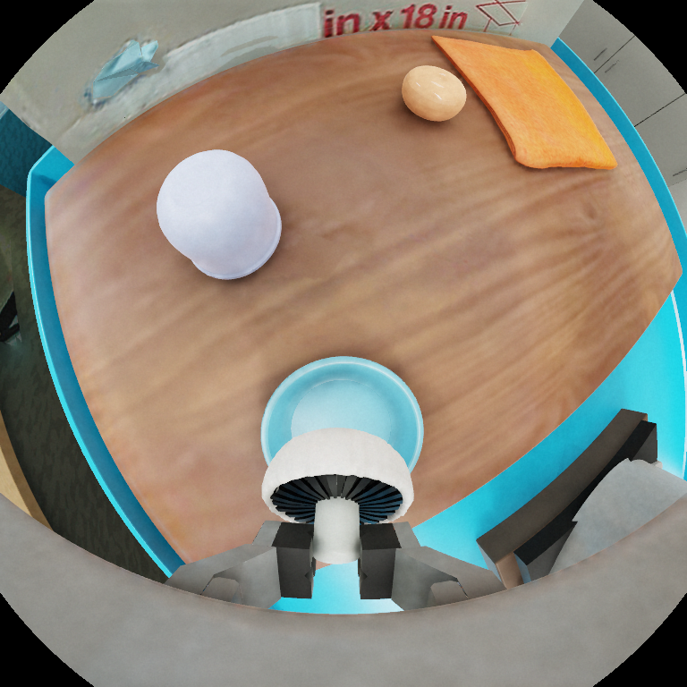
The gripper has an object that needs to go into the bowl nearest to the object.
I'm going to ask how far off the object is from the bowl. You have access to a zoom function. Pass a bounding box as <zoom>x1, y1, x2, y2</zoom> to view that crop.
<zoom>160, 330, 480, 650</zoom>
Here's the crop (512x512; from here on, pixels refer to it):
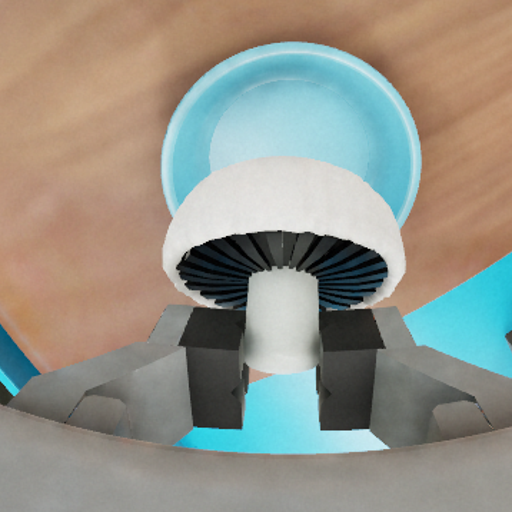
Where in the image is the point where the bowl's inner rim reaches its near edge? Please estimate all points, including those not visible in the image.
(272, 55)
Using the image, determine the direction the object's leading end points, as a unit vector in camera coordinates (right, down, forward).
[0.01, -0.55, 0.83]
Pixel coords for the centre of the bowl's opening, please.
(293, 176)
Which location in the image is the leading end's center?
(285, 204)
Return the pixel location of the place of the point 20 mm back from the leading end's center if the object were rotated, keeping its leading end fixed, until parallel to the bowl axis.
(291, 247)
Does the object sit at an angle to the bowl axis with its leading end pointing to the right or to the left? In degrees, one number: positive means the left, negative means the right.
-9.2
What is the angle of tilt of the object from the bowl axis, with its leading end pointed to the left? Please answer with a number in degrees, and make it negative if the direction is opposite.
-9.2
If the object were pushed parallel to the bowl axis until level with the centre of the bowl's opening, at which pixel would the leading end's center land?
(279, 164)
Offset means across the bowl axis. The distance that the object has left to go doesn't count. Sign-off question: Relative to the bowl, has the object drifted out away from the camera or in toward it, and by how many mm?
In toward the camera, 4.1 mm
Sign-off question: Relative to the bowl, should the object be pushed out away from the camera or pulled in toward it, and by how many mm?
Out away from the camera, 4.1 mm
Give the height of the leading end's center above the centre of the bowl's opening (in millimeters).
28.8
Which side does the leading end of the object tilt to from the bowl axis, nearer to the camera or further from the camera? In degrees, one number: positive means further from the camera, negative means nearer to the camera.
-32.8
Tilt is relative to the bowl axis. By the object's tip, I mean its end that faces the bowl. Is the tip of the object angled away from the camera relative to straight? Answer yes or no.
no
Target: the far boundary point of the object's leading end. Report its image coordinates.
(301, 244)
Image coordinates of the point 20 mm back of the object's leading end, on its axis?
(283, 289)
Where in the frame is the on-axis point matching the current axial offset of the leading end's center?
(303, 218)
